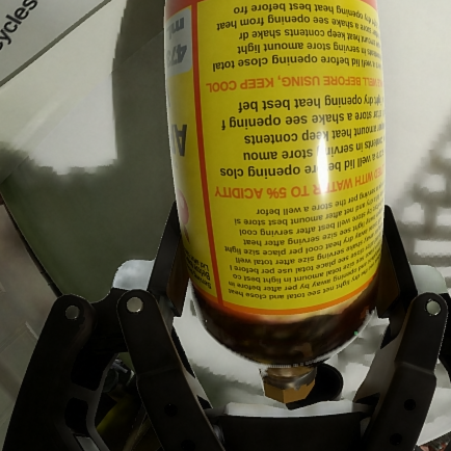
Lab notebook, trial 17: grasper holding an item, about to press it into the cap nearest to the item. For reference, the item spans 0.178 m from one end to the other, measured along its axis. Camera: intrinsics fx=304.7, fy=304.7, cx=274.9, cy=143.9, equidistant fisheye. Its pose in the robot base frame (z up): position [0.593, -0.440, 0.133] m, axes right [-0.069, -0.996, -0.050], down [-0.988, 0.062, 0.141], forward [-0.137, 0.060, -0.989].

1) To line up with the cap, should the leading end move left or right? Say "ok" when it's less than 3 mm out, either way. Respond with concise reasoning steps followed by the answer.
Leading end at [287, 383], cap at [312, 382]
Gap along the axis ≈ 6.8 mm
Pushed straight in, it lands at [287, 391]
Its miss has a component of 25.3 px left
Scale that way ≈ 2.03 px/mm
Offset = 25.3 / 2.03 = 12.5 mm
=> Right
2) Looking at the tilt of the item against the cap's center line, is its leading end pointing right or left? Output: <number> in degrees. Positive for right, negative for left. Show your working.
Leading end at [287, 383]
50 mm back along its center line: [282, 308]
If it were straight, that would be at [280, 310]
The difference has a component of 1.9 px right
At about 2.56 px/mm, that's 1.9 / 2.56 = 0.7 mm
Its rear end leans asin(0.7 / 50) = 1° that way, so its leading end points left
=> -1
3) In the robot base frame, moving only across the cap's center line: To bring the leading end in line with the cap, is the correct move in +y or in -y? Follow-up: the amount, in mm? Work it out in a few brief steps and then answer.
Move right ≈ 12.5 mm, along [0.00, -1.00, -0.02]
Move away from the camera ≈ 4.6 mm, along [0.01, 0.02, -1.00]
y: 12.5 × -1.0 + 4.6 × 0.02 = -12.4 mm
=> 12.4 mm -y
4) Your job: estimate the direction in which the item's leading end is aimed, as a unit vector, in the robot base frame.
[-1.00, 0.01, 0.01]
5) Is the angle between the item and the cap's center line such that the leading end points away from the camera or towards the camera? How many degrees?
1° towards
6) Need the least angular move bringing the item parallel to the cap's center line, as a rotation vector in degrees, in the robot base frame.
[0, -1, 1]
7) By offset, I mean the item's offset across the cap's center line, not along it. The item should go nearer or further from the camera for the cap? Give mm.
Further, 4.6 mm.
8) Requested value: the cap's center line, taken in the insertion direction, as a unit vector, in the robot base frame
[-1.00, 0.00, -0.01]
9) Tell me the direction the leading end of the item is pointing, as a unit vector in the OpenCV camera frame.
[0.05, 0.99, 0.13]
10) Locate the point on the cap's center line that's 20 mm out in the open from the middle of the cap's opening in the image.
[312, 359]
